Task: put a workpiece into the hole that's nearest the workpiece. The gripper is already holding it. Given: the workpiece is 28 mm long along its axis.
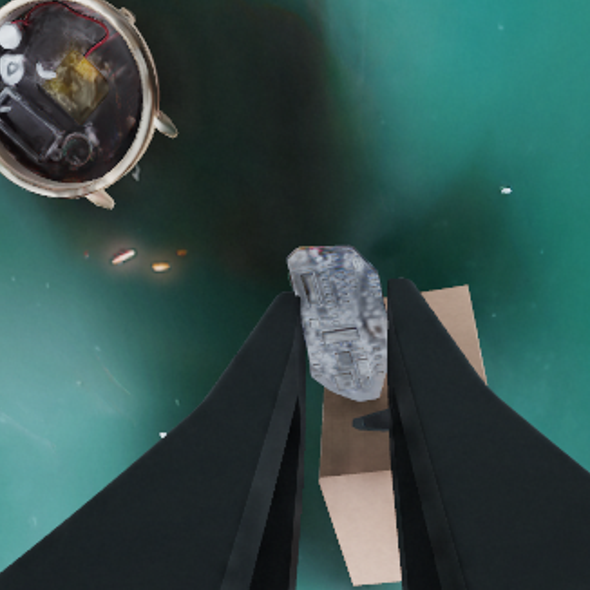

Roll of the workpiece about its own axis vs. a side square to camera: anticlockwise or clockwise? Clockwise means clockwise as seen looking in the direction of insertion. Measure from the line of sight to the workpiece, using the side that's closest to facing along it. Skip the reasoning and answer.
clockwise
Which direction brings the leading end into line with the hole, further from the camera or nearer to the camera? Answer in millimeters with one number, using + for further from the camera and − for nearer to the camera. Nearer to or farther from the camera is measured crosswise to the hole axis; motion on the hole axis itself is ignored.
-1.3
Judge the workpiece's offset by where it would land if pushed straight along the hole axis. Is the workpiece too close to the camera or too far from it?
Too far
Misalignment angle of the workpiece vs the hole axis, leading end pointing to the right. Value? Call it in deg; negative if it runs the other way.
+1
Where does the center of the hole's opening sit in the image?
(410, 416)
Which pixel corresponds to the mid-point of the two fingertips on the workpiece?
(344, 319)
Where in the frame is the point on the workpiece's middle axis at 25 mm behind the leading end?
(328, 265)
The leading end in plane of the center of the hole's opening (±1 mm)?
no
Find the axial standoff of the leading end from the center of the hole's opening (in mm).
4.5 mm
